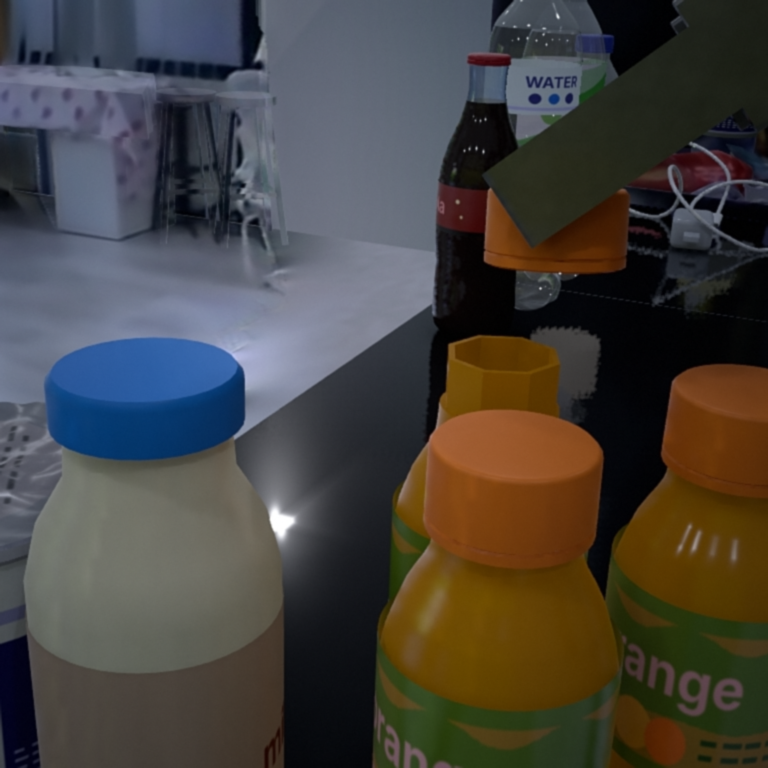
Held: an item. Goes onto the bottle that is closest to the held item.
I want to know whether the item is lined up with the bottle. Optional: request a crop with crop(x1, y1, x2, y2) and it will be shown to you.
crop(350, 120, 690, 460)
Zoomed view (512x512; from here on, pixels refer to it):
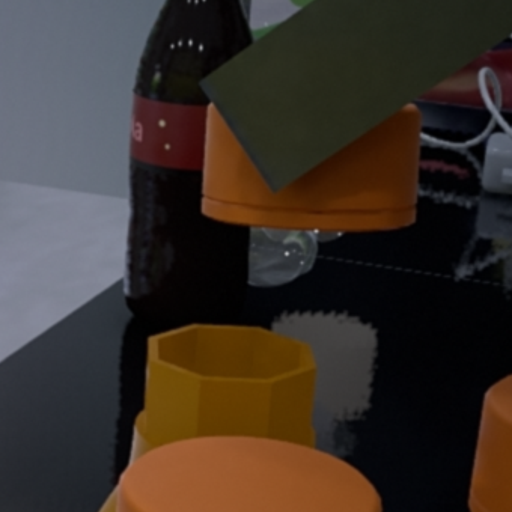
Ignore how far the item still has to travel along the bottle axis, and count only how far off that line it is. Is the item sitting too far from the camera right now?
Yes
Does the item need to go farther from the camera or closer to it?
Closer to the camera, by 9 mm.
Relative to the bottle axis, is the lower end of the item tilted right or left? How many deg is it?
right, 2 degrees
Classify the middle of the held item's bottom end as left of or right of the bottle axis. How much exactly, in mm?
right, 10 mm
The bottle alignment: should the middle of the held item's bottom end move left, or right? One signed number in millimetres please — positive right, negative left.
-10
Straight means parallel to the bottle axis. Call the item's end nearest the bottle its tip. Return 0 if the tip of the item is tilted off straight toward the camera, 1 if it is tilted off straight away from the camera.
0
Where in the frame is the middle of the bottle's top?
[230, 352]
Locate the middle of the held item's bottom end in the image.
[307, 218]
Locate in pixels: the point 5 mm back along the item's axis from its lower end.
[309, 186]
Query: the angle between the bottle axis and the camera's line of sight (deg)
70 degrees
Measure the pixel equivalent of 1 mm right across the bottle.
6.6
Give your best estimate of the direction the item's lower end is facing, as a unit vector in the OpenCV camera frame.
[-0.03, 0.97, 0.23]
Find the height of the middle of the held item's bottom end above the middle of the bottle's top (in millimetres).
19 mm
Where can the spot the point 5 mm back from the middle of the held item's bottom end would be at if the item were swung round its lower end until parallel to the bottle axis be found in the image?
[310, 186]
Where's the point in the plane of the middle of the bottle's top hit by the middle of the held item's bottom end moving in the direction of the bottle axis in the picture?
[296, 337]
